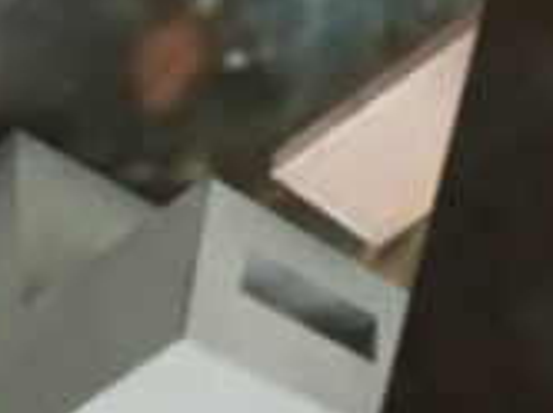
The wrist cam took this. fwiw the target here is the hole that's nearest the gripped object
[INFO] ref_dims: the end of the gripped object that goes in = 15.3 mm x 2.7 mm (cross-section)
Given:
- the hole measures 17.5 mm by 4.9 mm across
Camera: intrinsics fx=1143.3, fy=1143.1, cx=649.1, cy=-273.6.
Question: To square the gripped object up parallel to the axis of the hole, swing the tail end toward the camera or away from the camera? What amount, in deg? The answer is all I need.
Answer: Toward, 1°
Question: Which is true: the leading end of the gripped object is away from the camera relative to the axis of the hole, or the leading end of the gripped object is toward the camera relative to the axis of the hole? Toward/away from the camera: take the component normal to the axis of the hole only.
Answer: Away
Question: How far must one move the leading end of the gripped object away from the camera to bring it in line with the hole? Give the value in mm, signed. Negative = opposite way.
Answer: -4.1
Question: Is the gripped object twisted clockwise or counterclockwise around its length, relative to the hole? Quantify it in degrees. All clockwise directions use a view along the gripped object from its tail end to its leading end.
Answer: Clockwise, 1°
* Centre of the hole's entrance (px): (312, 305)
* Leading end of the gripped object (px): (325, 202)
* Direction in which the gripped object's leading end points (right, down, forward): [-0.80, 0.59, 0.14]
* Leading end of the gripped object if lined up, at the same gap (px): (340, 285)
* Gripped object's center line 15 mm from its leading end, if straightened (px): (440, 122)
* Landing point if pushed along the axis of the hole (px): (297, 220)
